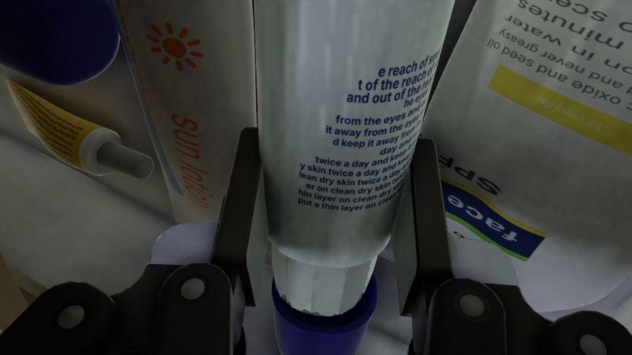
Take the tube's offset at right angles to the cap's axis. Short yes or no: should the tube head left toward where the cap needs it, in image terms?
No
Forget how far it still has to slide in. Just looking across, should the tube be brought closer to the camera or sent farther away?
farther away
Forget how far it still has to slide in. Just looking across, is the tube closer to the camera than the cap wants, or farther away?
closer
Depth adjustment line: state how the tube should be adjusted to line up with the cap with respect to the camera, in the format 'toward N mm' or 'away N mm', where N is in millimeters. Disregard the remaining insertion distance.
away 1.9 mm
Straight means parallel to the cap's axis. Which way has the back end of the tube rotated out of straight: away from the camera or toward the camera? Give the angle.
Toward the camera, 6°
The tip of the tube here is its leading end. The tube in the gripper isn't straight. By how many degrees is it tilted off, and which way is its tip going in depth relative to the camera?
6°, tip away from the camera
